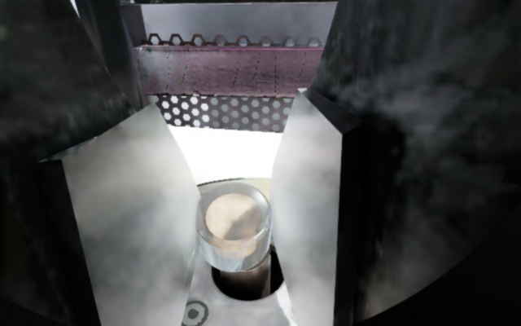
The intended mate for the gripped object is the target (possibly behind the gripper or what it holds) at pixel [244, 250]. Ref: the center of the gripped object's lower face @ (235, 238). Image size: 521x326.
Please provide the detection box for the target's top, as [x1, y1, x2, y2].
[218, 232, 270, 271]

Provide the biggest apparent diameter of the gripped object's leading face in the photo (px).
71

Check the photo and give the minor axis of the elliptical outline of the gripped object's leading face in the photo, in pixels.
63

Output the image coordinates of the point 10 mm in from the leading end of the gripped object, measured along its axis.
(233, 222)

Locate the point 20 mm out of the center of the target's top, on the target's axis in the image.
(242, 204)

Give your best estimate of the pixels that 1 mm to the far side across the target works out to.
2.1

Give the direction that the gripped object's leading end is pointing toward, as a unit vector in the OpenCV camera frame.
[-0.03, 0.68, 0.73]

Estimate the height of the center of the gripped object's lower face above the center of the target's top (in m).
0.0043

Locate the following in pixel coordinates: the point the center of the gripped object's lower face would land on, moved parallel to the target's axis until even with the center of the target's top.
(235, 247)

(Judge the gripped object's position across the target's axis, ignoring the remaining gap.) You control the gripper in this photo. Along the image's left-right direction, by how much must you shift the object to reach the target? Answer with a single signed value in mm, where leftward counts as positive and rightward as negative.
-3.0 mm

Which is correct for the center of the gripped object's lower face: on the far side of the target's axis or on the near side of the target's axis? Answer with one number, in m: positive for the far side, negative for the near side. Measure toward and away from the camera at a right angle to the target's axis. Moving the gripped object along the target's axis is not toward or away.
0.0019

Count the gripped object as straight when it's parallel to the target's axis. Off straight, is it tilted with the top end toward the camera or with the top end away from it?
Top toward

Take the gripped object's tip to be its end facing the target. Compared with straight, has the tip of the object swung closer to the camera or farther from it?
farther
